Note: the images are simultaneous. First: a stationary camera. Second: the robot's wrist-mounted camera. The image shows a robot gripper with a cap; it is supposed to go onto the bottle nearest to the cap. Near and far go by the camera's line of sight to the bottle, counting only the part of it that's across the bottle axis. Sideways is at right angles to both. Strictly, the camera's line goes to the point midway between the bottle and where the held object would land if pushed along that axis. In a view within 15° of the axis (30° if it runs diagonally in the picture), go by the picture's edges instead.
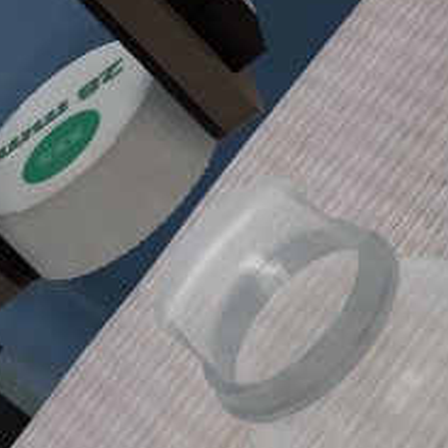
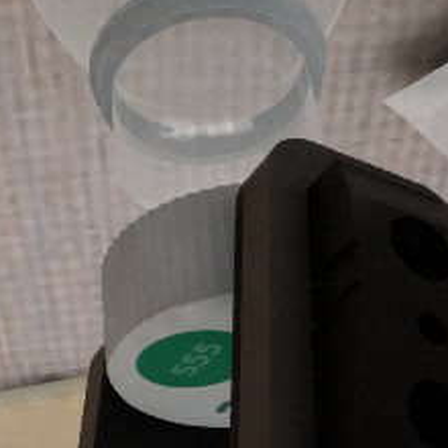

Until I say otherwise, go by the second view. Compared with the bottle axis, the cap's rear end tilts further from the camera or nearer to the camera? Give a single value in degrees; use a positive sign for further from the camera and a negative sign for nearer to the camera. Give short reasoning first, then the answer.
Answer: If it were straight, the cap would be seen about 55° from end-on
It's seen about 59° from end-on
Its rear end leans 59 - 55 = 4° further from the camera, so its leading end points nearer to the camera
=> +4
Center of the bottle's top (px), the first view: (226, 254)
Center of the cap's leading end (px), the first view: (126, 189)
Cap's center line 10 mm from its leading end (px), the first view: (75, 136)
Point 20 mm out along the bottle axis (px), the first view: (122, 161)
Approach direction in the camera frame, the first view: [0.63, 0.57, 0.53]
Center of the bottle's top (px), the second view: (219, 158)
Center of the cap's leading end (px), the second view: (239, 260)
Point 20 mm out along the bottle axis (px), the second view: (241, 295)
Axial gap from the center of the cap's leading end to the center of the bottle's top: 17.1 mm
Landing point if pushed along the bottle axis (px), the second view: (220, 145)
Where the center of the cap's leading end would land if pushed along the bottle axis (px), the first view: (214, 269)
